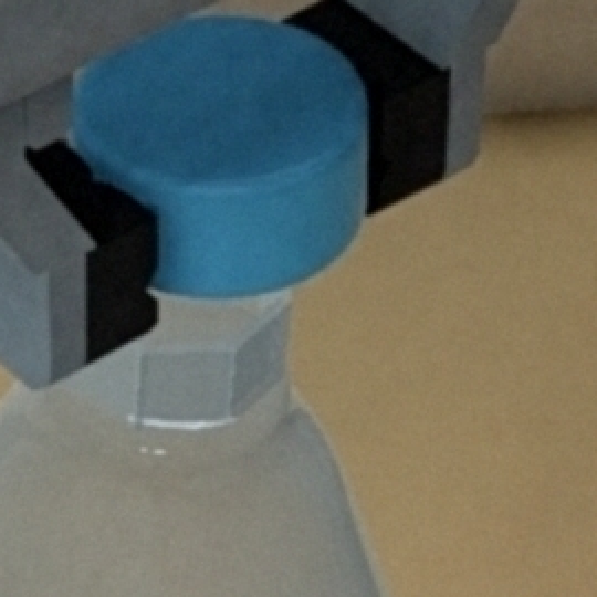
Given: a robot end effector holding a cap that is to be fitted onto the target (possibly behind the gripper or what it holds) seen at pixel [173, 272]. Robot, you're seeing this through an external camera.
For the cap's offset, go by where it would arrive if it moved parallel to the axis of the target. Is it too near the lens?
No
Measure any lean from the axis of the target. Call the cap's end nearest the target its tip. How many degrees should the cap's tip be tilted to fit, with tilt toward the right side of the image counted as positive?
-4.8°
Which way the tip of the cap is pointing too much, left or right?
It points too much to the right.
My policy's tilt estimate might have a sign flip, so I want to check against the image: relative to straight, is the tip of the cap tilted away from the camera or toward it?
The tip is tilted toward the camera.
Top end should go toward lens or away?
toward
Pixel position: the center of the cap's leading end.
[219, 212]
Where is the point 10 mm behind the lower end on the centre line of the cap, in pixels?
[218, 135]
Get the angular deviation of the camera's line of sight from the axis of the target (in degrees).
47.0 degrees
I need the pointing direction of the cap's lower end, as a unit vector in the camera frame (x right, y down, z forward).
[0.02, 0.73, 0.68]
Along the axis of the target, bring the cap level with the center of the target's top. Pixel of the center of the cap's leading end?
[217, 234]
